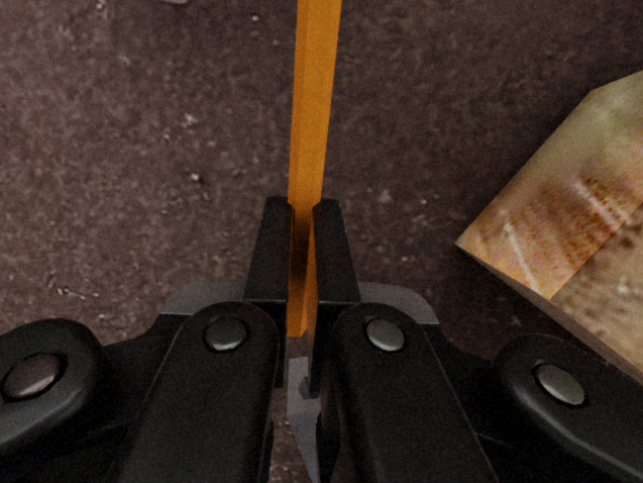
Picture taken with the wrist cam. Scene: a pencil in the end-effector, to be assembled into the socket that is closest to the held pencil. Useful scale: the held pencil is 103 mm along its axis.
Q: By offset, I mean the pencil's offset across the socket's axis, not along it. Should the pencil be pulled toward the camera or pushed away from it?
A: pushed
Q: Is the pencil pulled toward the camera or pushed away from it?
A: pulled
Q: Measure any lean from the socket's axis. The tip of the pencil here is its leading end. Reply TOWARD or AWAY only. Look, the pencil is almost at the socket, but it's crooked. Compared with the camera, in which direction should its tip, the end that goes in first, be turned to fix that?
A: TOWARD
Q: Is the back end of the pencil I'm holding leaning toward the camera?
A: Yes.
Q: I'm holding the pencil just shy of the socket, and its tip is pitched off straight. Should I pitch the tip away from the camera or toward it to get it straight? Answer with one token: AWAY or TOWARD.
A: TOWARD
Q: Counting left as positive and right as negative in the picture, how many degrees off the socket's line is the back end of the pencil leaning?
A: -15°
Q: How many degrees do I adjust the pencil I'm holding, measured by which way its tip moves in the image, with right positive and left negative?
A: 15°
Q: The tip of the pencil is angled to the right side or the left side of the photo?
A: It is angled to the left side.
